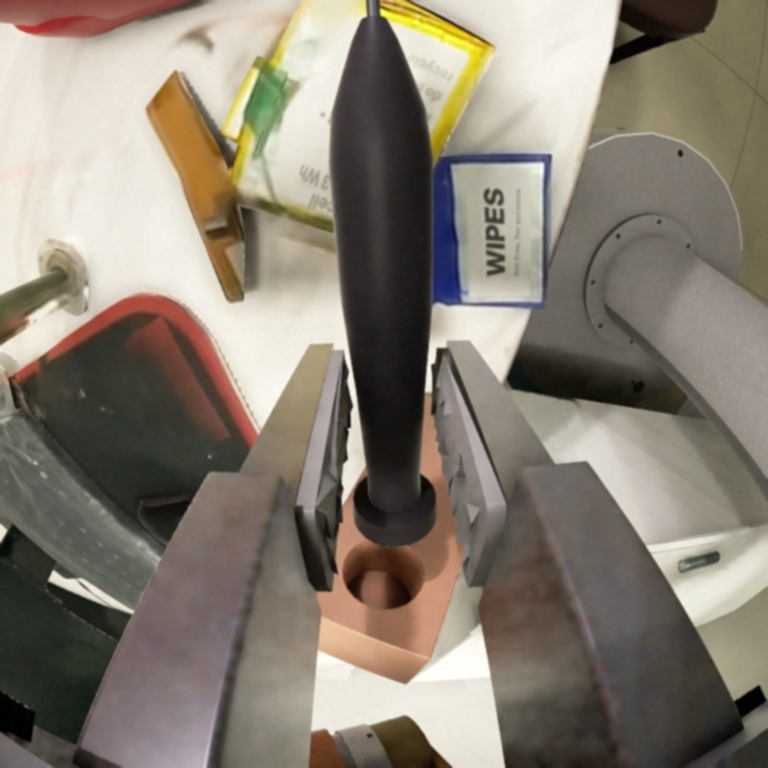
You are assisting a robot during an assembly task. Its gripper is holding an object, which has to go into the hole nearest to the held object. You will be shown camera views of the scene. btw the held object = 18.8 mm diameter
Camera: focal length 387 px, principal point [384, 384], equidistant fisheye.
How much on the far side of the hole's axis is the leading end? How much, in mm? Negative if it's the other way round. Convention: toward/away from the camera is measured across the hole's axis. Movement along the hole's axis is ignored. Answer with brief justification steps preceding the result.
Leading end at [395, 519], hole at [383, 571]
Gap along the axis ≈ 27.8 mm
Pushed straight in, it lands at [383, 571]
Its miss has a component of 0.7 px further from the camera
Scale that way ≈ 3.01 px/mm
Offset = 0.7 / 3.01 = 0.2 mm
Answer: 0.2
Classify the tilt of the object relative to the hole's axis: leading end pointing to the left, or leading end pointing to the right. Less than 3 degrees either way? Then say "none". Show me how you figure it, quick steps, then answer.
Leading end at [395, 519]
50 mm back along its center line: [386, 312]
If it were straight, that would be at [436, 323]
The difference has a component of 51.6 px to the left
At about 6.62 px/mm, that's 51.6 / 6.62 = 7.8 mm
Its back end leans asin(7.8 / 50) = 9° that way, so its leading end points to the right
Answer: Right
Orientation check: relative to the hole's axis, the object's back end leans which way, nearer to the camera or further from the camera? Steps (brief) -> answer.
If it were straight, the object would be seen about 35° from end-on
It's seen about 38° from end-on
Its back end leans 38 - 35 = 3° further from the camera, so its leading end points nearer to the camera
Answer: Further
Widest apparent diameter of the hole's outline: 83 px
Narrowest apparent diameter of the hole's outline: 71 px
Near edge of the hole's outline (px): [374, 608]
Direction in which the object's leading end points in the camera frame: [0.04, 0.85, 0.53]
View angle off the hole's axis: 27 degrees
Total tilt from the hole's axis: 9 degrees
